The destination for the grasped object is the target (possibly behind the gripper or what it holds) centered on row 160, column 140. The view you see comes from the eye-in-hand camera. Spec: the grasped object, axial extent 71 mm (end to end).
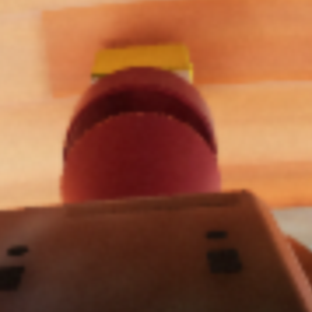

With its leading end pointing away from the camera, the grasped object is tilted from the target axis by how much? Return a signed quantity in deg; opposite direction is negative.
2
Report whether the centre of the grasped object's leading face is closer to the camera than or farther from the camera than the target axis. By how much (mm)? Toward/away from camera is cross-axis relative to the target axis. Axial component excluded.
0 mm
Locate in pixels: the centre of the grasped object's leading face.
(140, 187)
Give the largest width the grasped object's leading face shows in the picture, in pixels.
160 px
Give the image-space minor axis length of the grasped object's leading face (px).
146 px
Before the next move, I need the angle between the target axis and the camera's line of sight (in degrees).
23°
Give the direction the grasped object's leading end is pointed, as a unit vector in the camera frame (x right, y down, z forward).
[-0.05, -0.53, 0.85]
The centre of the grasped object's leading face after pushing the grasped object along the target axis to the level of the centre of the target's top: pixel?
(140, 160)
